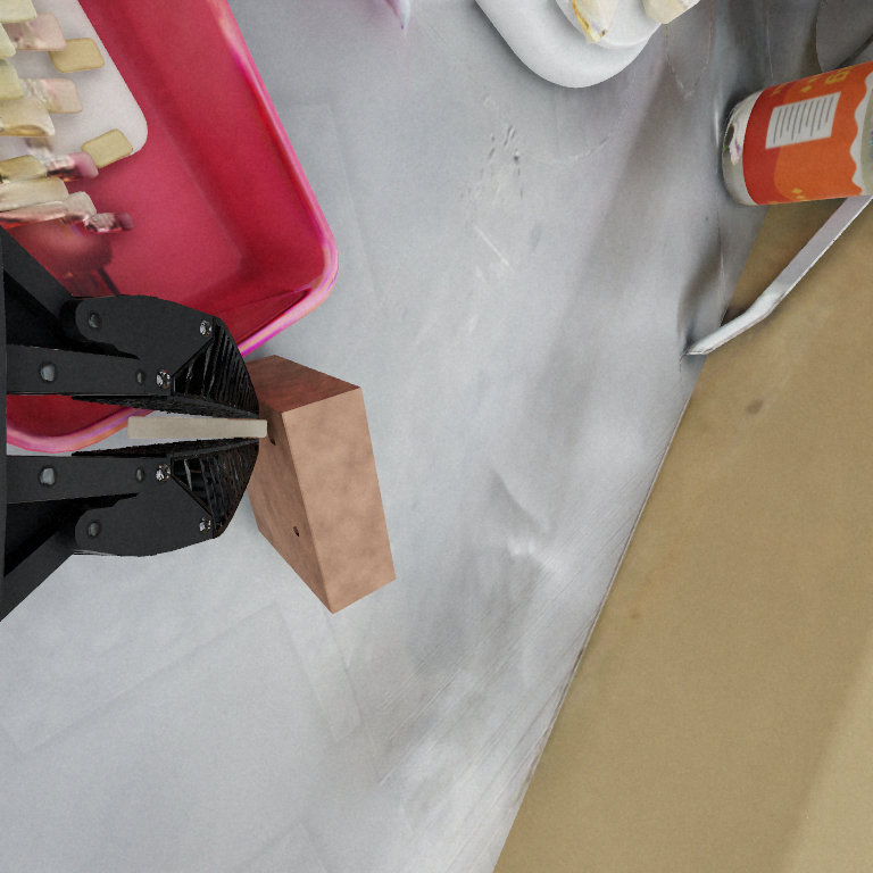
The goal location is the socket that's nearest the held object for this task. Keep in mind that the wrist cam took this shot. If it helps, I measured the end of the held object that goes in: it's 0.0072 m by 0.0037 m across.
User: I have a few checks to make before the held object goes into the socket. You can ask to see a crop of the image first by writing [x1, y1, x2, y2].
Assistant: [180, 380, 300, 500]
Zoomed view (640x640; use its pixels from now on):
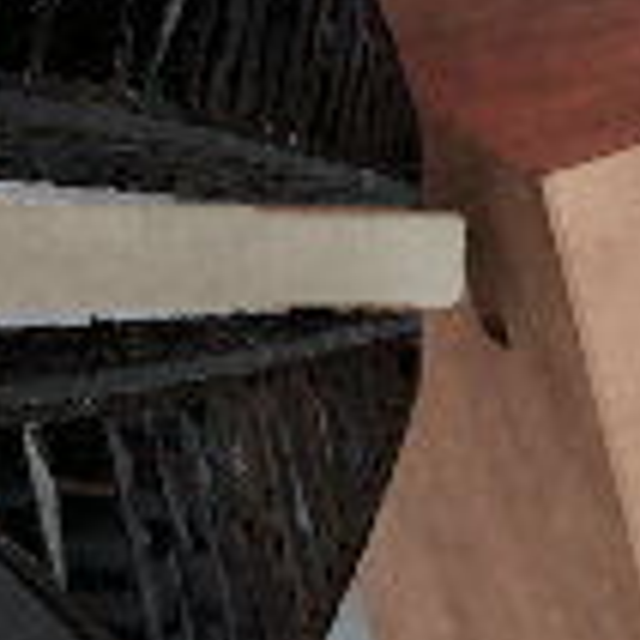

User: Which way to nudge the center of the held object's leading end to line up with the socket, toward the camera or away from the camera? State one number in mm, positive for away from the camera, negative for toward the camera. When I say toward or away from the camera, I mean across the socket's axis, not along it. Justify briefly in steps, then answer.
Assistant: Leading end at [459, 259], socket at [480, 280]
Gap along the axis ≈ 0.8 mm
Pushed straight in, it lands at [470, 255]
Its miss has a component of 0.7 px away from the camera
Scale that way ≈ 3.67 px/mm
Offset = 0.7 / 3.67 = 0.2 mm
So: -0.2

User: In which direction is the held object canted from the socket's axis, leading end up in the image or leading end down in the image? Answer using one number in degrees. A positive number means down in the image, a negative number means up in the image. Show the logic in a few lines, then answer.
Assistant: Leading end at [459, 259]
20 mm back along its center line: [164, 257]
If it were straight, that would be at [181, 351]
The difference has a component of 95.2 px up in the image
At about 14.65 px/mm, that's 95.2 / 14.65 = 6.5 mm
Its back end leans asin(6.5 / 20) = 19° that way, so its leading end points down in the image
So: 19
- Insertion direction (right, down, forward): [0.79, -0.33, 0.52]
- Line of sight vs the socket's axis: 75°
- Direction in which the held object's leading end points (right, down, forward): [0.84, 0.00, 0.55]
